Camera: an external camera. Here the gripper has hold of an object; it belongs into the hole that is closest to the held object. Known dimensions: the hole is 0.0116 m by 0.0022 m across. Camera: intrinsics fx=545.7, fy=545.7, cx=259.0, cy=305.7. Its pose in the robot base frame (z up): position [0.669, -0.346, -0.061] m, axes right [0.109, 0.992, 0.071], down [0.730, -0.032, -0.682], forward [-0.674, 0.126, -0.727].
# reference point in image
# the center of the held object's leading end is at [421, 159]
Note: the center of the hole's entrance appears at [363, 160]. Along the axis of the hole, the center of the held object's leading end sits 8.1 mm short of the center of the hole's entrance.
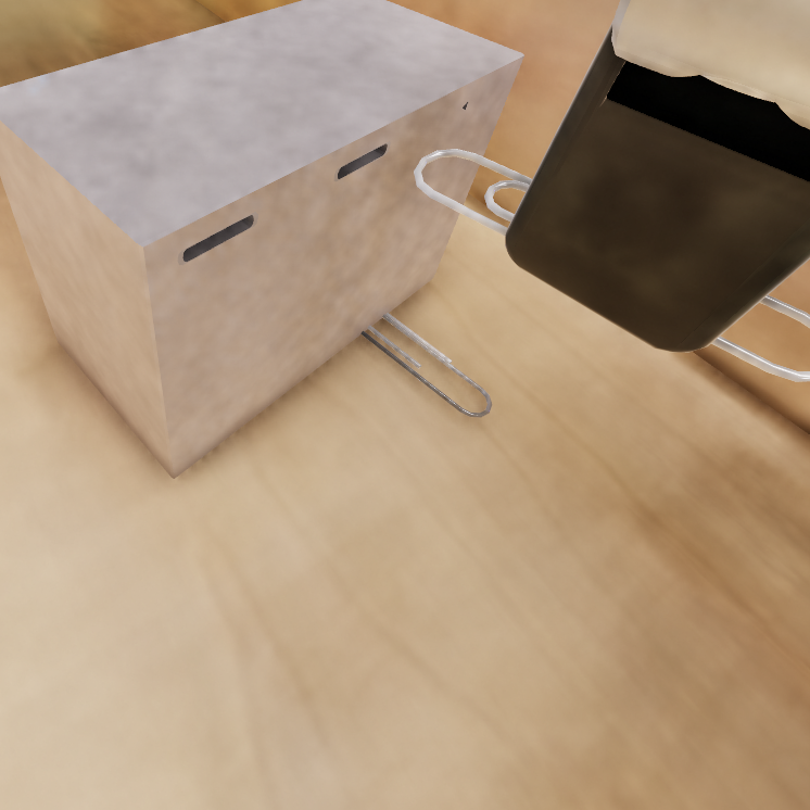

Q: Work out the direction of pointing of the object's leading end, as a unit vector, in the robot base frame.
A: [-0.80, -0.60, -0.04]
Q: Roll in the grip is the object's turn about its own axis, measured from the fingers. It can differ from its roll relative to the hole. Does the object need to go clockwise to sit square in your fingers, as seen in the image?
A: Yes
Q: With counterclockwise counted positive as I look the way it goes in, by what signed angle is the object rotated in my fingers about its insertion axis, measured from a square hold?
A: 8°
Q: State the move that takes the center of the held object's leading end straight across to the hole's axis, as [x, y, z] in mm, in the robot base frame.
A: [1.2, -1.6, -3.6]
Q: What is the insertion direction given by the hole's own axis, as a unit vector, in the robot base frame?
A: [-0.80, -0.60, 0.00]
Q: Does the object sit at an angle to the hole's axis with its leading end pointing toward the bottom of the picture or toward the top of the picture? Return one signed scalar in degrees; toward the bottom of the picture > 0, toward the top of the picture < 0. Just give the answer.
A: 2
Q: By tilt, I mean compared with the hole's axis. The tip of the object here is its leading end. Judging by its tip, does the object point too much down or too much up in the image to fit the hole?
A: down
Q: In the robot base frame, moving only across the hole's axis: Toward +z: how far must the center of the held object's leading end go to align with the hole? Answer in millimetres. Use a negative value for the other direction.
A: -4
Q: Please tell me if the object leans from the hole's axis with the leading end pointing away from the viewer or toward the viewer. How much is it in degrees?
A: 1° away
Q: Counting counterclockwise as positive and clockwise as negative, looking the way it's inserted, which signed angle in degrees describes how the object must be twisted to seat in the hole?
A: -12°
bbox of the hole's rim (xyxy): [337, 143, 386, 179]
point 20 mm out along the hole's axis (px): [477, 227]
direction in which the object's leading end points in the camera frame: [-0.69, -0.54, 0.49]
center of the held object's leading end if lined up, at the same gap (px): [406, 185]
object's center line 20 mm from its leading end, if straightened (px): [552, 231]
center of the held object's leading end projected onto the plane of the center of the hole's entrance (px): [376, 135]
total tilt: 2°
